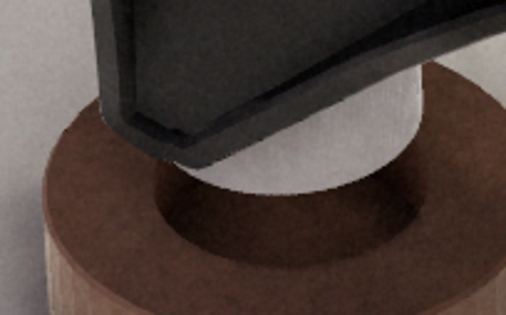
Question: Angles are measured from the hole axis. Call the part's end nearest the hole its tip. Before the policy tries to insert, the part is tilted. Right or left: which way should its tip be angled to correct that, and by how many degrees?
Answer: Left, 2 degrees
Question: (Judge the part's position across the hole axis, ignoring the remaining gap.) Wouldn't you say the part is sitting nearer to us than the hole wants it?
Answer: No
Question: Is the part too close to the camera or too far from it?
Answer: Too far
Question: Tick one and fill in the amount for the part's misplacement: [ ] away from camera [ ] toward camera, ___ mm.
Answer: Away from camera, 4.5 mm
